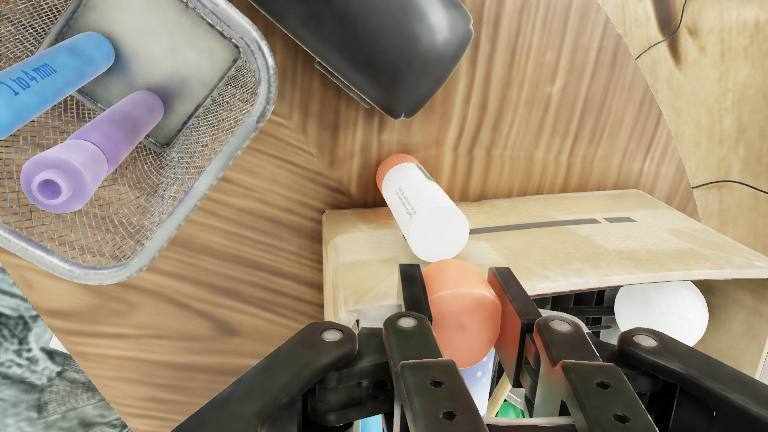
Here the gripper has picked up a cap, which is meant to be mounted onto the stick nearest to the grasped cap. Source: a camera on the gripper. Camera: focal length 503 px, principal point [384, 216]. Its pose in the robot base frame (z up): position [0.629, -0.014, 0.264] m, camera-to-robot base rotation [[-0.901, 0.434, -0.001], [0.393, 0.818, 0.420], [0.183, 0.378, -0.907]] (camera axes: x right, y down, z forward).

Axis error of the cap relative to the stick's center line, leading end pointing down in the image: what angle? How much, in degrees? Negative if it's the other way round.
9
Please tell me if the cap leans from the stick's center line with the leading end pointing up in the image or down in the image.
down
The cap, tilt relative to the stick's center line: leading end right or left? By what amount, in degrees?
right, 10 degrees
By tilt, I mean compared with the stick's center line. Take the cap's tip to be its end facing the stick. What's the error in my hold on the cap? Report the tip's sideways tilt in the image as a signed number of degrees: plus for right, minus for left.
10°
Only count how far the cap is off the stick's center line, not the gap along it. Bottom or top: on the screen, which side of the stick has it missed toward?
bottom
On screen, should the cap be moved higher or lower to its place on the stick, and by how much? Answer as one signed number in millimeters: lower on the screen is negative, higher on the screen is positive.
+5.3 mm
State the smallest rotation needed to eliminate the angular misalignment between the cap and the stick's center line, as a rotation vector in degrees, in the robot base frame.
[-13, -6, 0]
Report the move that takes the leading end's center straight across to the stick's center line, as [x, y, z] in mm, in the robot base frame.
[-9.0, -1.9, 0.0]
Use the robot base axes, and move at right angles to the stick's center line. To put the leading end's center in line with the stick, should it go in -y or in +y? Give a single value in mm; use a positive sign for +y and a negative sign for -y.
-1.9
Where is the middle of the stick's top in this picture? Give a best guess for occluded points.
[439, 234]
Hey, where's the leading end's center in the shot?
[449, 296]
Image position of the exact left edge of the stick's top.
[408, 237]
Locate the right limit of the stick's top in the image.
[469, 232]
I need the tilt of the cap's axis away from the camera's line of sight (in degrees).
24 degrees
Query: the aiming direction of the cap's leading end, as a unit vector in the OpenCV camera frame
[-0.01, -0.23, 0.97]
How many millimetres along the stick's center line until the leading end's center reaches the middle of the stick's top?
39.3 mm
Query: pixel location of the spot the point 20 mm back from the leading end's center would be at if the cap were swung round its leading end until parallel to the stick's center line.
[469, 330]
